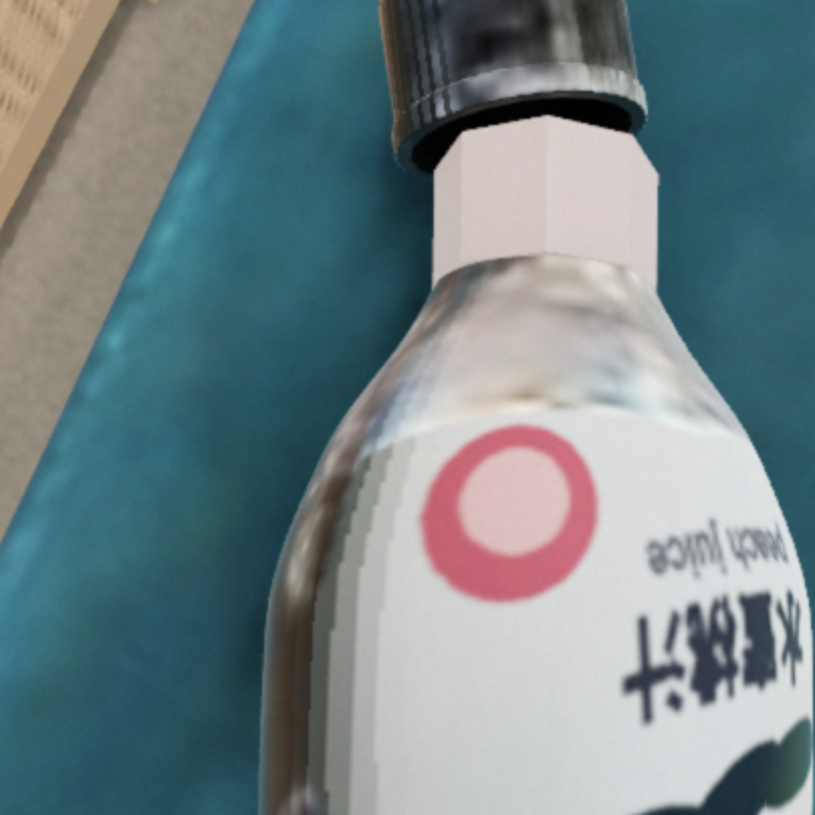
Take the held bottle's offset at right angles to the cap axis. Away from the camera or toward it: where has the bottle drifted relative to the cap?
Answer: Toward it

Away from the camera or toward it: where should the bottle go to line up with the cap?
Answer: Away from it

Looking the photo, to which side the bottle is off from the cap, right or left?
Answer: Right

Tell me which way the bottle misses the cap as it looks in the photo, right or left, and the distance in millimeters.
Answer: Right, 2.6 millimeters

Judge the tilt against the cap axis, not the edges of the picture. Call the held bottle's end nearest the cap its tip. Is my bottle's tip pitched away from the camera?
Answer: Yes.

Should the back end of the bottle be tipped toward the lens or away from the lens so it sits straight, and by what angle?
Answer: Away from the lens, 9°

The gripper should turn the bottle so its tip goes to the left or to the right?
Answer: So the tip goes to the left.

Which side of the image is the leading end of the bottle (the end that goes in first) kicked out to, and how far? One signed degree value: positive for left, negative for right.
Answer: -9°

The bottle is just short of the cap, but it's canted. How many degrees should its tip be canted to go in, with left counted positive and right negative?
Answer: +9°
